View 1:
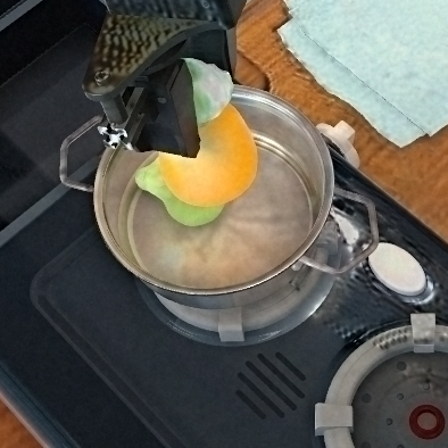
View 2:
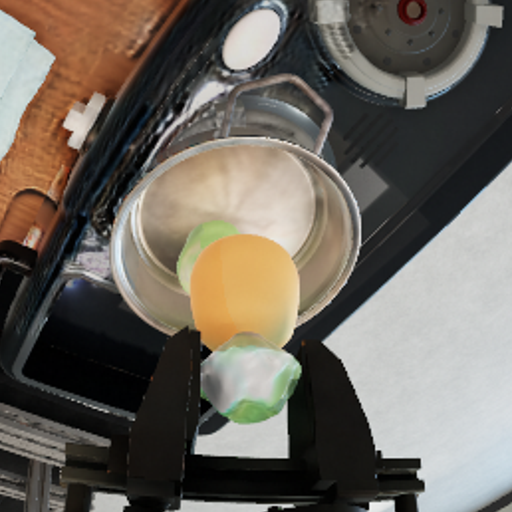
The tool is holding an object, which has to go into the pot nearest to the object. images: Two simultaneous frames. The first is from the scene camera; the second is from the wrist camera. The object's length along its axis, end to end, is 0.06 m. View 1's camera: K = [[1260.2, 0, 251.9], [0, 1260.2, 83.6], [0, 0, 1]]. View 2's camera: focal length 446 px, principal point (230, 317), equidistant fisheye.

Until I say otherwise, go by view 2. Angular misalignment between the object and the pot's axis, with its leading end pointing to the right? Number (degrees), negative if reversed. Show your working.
Leading end at (244, 270)
50 mm back along its center line: (247, 385)
If it were straight, that would be at (270, 376)
The difference has a component of 24.7 px to the left
At about 3.4 px/mm, that's 24.7 / 3.4 = 7.3 mm
Its rear end leans asin(7.3 / 50) = 8° that way, so its leading end points to the right
So: +8

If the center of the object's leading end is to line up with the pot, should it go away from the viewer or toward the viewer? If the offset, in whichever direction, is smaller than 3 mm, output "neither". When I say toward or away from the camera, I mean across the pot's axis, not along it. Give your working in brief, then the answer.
View 2: leading end at (244, 270), pot at (239, 257)
View 1: leading end at (212, 172), pot at (212, 183)
Let g be the gap along the axis, d the offset away from view 2's camera, and s the offset to the right in view 2
s ≈ 0.3 mm
In view 2 it looks 4.9 mm out along the axis: 0.61 g + 0.79 d = 4.9
In view 1 it looks 0.9 mm across the axis (right is positive): -0.99 d - 0.16 s = 0.9
Solving: g = 9.3 mm, d = -1.0 mm
So: neither

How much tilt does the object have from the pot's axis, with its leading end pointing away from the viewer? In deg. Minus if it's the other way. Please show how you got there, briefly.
If it were straight, the object would be seen about 39° from end-on
It's seen about 43° from end-on
Its rear end leans 43 - 39 = 4° away from the viewer, so its leading end points toward the viewer
So: -4

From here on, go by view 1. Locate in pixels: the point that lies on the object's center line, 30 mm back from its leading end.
(199, 123)

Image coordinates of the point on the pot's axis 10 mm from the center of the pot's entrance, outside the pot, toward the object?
(209, 171)

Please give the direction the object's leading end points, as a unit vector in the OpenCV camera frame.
[0.15, 0.68, 0.72]

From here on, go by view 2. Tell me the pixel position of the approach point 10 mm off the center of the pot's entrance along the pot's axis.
(243, 273)

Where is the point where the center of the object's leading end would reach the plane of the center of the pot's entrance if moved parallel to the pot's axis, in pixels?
(240, 255)

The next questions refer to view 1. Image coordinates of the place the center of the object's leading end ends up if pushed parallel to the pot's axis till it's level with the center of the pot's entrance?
(215, 184)

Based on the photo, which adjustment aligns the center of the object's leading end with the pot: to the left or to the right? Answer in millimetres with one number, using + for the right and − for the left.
-0.9

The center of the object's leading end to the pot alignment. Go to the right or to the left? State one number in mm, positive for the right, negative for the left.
-0.9
